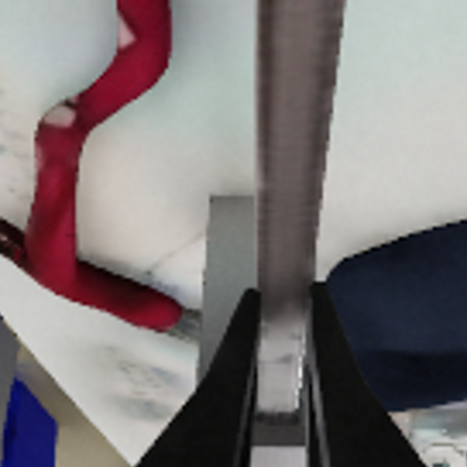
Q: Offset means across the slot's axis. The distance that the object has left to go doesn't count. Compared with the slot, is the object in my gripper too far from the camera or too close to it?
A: It's too far from the camera.
